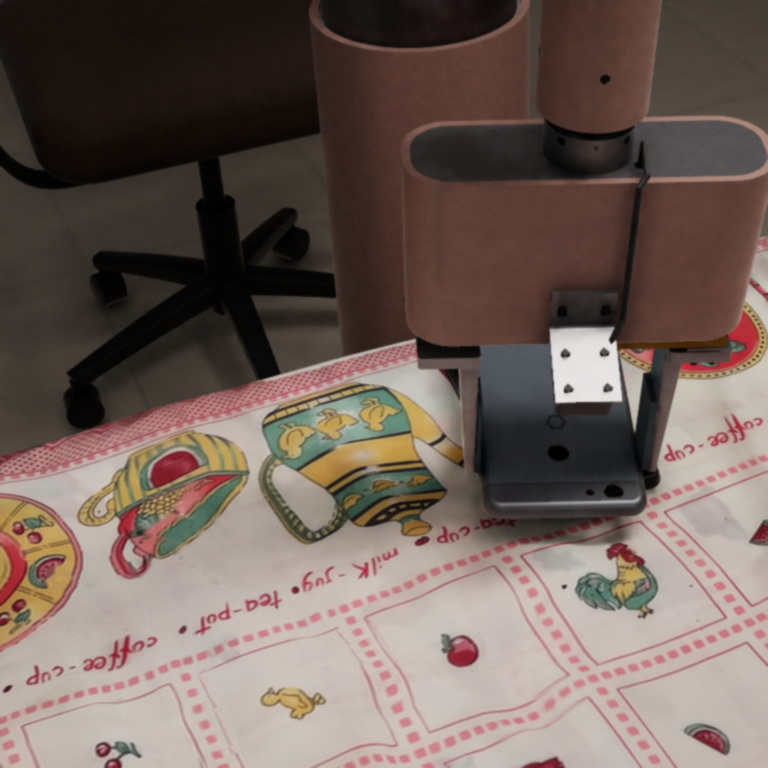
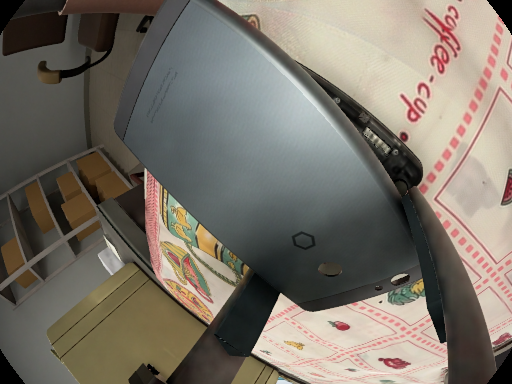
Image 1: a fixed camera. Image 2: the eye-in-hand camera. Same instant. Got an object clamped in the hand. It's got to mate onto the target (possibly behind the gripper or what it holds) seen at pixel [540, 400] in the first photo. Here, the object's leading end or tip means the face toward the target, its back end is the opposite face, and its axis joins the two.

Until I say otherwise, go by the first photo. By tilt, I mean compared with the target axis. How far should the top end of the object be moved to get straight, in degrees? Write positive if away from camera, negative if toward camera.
+8°

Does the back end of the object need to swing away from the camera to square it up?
Yes

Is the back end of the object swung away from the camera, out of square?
No

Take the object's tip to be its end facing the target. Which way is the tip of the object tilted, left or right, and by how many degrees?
Left, 4 degrees

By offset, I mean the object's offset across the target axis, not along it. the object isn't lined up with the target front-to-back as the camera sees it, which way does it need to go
back, away from the camera

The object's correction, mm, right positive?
-5 mm

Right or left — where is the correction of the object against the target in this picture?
Left

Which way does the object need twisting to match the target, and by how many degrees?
Counterclockwise, 14°

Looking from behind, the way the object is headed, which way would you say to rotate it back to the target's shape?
Counterclockwise.

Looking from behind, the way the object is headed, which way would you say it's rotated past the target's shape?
Clockwise.
